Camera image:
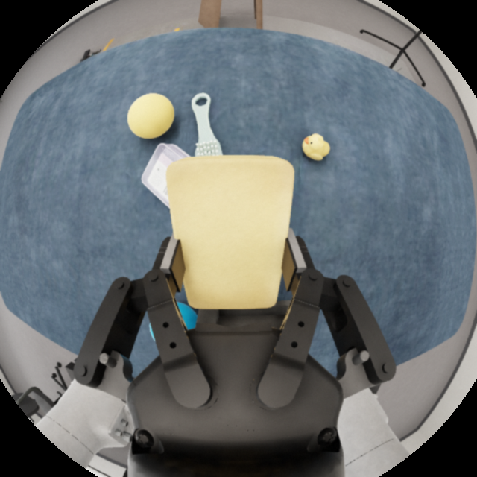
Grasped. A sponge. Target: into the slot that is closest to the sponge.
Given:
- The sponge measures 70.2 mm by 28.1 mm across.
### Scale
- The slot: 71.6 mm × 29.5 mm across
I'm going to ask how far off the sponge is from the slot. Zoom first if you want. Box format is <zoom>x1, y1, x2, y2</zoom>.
<zoom>110, 80, 380, 350</zoom>
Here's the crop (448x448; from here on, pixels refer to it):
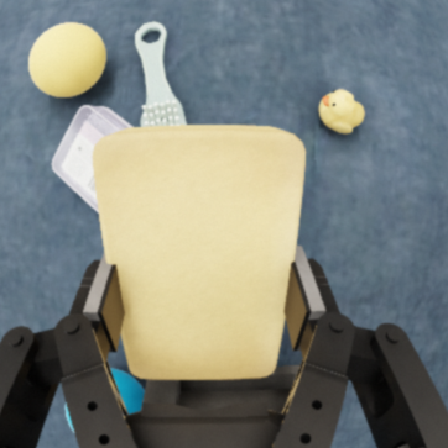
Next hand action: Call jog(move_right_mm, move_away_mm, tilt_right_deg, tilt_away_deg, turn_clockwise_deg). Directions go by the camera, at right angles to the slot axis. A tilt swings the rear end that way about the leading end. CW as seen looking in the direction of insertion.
jog(20.3, 1.9, 0, 3, 1)
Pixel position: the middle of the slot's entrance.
(239, 393)
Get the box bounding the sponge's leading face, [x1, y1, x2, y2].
[137, 341, 268, 380]
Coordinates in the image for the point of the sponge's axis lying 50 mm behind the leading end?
(200, 277)
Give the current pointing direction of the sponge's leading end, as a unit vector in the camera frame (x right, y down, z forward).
[0.00, 0.88, 0.48]
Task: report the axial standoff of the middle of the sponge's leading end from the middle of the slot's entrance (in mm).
27.7 mm
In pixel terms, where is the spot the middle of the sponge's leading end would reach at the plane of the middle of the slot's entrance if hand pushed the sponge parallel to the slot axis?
(203, 395)
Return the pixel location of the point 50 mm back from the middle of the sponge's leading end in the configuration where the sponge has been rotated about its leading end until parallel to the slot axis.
(200, 274)
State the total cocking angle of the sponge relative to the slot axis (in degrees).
3 degrees
